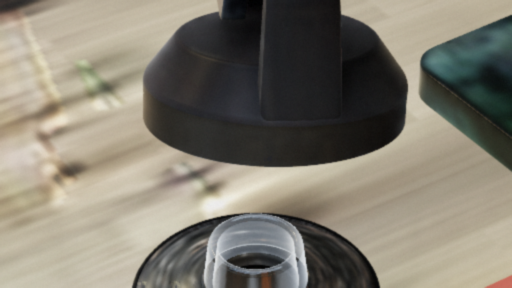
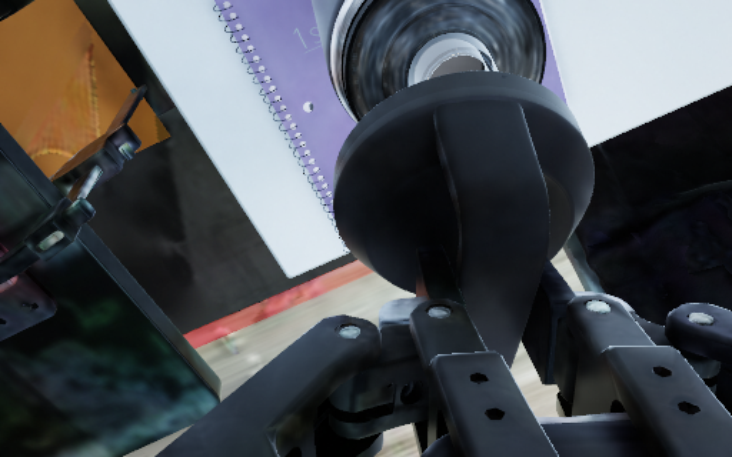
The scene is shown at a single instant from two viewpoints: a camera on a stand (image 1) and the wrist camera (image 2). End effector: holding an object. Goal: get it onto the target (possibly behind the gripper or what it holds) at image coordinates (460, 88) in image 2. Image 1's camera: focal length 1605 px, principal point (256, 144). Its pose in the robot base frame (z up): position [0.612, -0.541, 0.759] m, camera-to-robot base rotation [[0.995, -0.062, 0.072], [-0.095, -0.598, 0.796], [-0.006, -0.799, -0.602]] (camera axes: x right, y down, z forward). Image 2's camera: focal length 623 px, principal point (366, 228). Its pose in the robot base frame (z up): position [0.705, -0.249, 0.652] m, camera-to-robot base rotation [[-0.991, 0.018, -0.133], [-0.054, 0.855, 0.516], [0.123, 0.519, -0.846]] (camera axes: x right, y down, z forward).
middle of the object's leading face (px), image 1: (274, 116)
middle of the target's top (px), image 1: (255, 242)
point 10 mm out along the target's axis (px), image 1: (254, 216)
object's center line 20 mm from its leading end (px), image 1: (275, 51)
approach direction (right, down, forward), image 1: [0.01, 0.80, 0.60]
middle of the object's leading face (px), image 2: (456, 177)
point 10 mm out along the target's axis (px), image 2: (468, 98)
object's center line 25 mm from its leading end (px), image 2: (470, 236)
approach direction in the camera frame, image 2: [-0.12, -0.52, 0.85]
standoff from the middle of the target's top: 33 mm
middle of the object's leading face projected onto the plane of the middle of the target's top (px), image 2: (434, 136)
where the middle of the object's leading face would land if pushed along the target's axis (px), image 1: (274, 203)
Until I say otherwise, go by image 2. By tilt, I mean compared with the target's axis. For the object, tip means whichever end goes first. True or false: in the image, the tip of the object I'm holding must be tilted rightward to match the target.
False
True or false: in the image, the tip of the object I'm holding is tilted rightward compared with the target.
True
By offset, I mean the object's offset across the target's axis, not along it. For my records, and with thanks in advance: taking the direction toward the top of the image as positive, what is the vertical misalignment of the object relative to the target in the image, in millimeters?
-17 mm
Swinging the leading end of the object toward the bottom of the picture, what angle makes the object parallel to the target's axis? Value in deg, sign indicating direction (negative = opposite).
14
